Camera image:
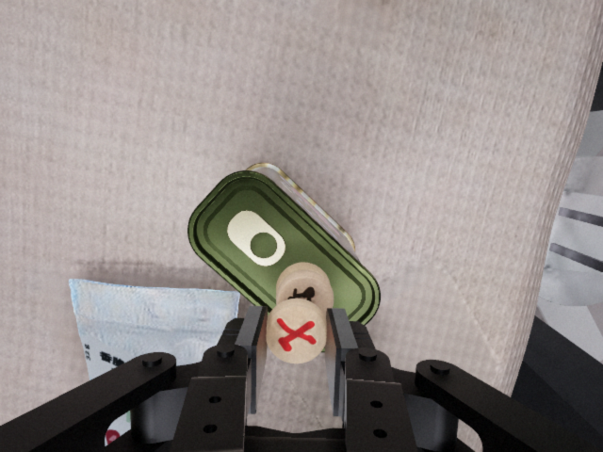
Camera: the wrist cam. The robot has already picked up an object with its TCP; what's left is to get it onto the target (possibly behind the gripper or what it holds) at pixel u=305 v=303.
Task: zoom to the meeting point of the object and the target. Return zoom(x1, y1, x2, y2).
zoom(220, 240, 360, 380)
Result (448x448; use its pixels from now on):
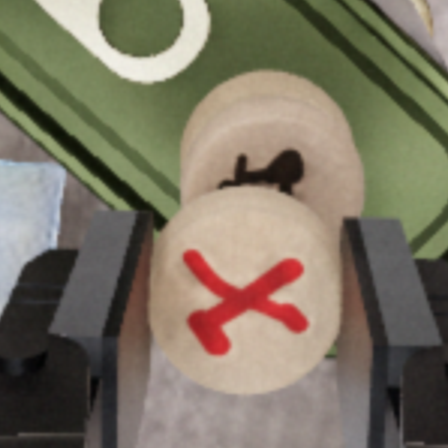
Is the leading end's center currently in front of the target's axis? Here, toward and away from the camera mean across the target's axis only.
no
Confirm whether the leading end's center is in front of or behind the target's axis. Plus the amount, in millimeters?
behind, 6.2 mm
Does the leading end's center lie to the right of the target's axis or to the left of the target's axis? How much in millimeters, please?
left, 3.5 mm
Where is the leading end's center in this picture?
[246, 272]
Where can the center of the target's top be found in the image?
[273, 202]
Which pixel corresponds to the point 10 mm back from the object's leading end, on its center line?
[245, 305]
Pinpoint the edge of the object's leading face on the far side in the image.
[246, 360]
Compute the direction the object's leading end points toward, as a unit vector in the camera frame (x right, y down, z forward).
[0.00, -0.15, 0.99]
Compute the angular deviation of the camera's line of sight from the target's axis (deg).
22 degrees
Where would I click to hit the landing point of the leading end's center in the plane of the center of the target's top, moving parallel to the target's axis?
[246, 247]
